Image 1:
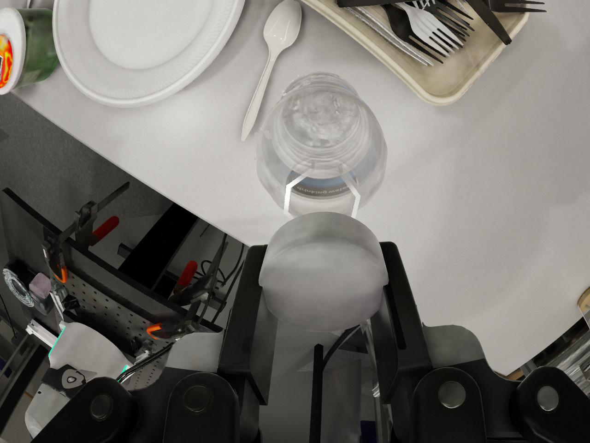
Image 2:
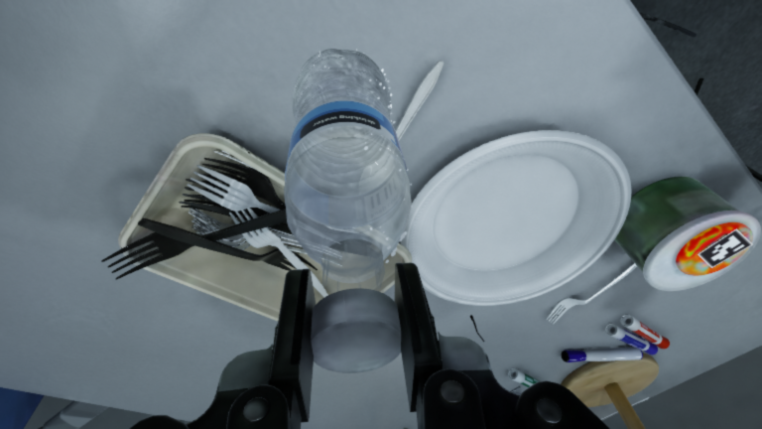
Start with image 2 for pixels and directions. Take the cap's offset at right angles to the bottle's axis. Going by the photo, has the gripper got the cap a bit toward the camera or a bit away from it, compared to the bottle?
A bit toward the camera, 5.3 mm.
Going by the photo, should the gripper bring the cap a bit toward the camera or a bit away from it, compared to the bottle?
A bit away from the camera, 5.3 mm.
